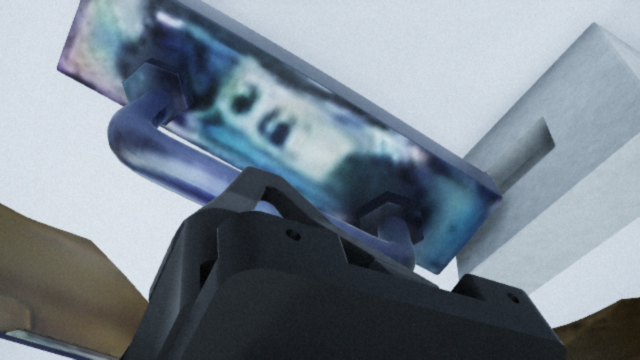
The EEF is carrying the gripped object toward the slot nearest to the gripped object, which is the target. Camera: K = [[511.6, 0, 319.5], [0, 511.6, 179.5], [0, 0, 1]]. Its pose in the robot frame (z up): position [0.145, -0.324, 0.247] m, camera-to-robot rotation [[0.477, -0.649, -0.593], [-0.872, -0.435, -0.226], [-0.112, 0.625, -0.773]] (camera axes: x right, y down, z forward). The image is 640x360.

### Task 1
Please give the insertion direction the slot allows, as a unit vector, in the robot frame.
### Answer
[0.00, -1.00, 0.00]

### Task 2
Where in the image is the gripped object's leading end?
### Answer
[467, 227]

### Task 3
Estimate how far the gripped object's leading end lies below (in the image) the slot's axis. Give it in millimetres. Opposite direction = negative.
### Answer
33

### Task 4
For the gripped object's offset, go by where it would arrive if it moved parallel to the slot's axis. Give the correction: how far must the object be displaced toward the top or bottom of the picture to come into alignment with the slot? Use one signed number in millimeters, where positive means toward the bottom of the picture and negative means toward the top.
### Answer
-33 mm

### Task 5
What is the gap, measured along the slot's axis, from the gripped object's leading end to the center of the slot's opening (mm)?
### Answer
3

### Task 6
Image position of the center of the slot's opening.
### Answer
[507, 169]

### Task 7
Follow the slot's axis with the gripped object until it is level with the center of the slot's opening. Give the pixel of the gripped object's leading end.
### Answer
[471, 230]

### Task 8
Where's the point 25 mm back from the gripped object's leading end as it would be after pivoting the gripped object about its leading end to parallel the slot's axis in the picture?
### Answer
[423, 205]

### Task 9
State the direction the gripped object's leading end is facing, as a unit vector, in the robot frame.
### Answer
[0.03, -1.00, 0.09]

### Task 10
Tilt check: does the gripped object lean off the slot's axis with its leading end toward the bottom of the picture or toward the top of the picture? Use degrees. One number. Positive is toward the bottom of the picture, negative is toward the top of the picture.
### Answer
1

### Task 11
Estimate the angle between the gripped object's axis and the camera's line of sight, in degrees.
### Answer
66

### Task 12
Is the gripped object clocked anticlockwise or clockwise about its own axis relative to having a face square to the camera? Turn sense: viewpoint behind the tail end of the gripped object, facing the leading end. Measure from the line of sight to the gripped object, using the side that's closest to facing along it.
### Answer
Clockwise

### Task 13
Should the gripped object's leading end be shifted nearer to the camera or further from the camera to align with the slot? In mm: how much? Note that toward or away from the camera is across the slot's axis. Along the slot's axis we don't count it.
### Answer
0 mm

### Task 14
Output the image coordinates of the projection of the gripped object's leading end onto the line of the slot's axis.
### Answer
[503, 166]

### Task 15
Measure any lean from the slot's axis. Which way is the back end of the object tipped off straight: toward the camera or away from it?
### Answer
The back end is tipped away from the camera.

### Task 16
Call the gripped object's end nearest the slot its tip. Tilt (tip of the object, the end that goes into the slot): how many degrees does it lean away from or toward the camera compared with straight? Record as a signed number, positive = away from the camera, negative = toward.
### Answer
-5°

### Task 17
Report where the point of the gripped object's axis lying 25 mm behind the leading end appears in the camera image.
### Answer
[422, 202]

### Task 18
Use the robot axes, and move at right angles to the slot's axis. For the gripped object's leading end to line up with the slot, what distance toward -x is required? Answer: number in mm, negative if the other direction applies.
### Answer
-28

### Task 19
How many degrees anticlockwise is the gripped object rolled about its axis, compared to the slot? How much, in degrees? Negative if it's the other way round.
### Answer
13

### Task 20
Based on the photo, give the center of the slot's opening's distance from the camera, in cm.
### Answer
25.2 cm

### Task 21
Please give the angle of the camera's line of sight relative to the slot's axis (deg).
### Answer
60

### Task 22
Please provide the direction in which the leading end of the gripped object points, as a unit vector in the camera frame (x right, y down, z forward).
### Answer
[0.87, 0.47, 0.14]

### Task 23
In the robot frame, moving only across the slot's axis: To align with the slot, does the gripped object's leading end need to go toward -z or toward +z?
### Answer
-z
